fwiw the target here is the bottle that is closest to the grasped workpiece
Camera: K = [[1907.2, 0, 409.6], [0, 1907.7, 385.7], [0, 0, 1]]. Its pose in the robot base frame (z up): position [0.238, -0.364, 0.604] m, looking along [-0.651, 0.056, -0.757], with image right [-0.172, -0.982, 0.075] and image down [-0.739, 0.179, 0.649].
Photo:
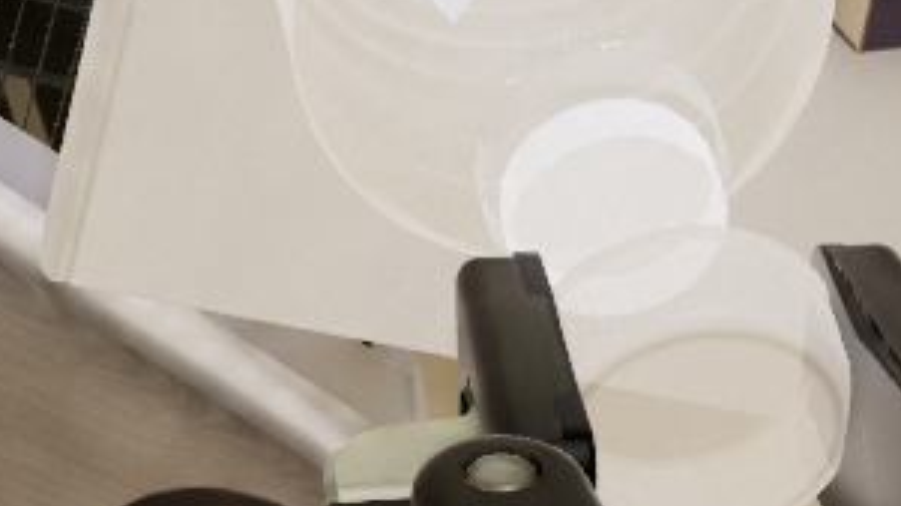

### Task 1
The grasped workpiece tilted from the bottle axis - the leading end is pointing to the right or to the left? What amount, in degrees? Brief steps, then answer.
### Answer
Leading end at (677, 353)
10 mm back along its center line: (697, 430)
If it were straight, that would be at (699, 430)
The difference has a component of 1.7 px to the left
At about 12.18 px/mm, that's 1.7 / 12.18 = 0.1 mm
Its tail end leans asin(0.1 / 10) = 1° that way, so its leading end points to the right
Answer: 1 deg right
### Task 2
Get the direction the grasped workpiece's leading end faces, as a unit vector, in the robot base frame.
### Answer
[0.00, -0.01, -1.00]
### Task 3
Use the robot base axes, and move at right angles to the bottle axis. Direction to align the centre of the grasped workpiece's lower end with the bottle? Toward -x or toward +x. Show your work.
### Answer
Move to the right ≈ -2.2 mm, along [0.12, -0.99, 0.00]
Move away from the viewer ≈ 3.6 mm, along [-0.99, -0.12, 0.00]
x: -2.2 × 0.12 + 3.6 × -0.99 = -3.8 mm
Answer: -x
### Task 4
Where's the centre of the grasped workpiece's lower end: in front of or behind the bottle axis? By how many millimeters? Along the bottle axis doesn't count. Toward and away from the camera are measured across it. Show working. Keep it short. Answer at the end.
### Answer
Leading end at (677, 353), bottle at (617, 229)
Gap along the axis ≈ 24.1 mm
Pushed straight on, it lands at (632, 194)
Its miss has a component of 29.7 px toward the viewer
Scale that way ≈ 8.25 px/mm
Offset = 29.7 / 8.25 = 3.6 mm
Answer: 3.6 mm in front
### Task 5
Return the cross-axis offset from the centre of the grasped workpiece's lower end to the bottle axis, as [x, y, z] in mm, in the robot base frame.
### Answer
[-3.8, 1.8, 0.0]
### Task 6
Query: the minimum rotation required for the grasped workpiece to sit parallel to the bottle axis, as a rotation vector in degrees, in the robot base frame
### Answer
[1, 0, 0]
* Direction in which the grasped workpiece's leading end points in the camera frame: [-0.06, -0.65, 0.75]
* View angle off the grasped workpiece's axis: 42 deg
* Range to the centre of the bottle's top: 18.8 cm
